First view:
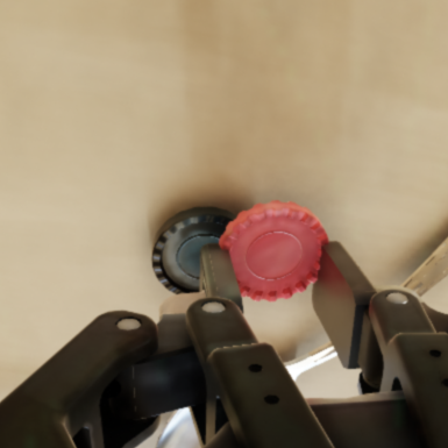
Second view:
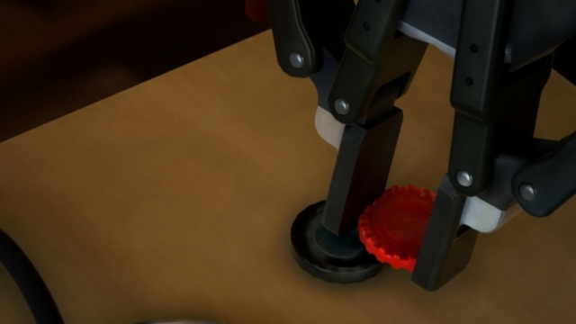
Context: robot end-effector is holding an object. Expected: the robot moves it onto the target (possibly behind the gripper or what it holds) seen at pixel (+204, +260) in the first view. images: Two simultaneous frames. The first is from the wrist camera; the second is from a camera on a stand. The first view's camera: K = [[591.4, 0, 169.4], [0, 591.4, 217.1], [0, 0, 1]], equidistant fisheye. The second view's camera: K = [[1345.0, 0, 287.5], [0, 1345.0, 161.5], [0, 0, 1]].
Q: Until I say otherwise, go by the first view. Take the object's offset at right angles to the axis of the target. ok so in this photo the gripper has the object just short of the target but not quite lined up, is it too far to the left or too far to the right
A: too far to the right
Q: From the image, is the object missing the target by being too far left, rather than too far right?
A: No
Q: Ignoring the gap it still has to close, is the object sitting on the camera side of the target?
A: Yes
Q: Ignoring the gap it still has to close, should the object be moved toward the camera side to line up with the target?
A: No
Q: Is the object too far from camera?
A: No
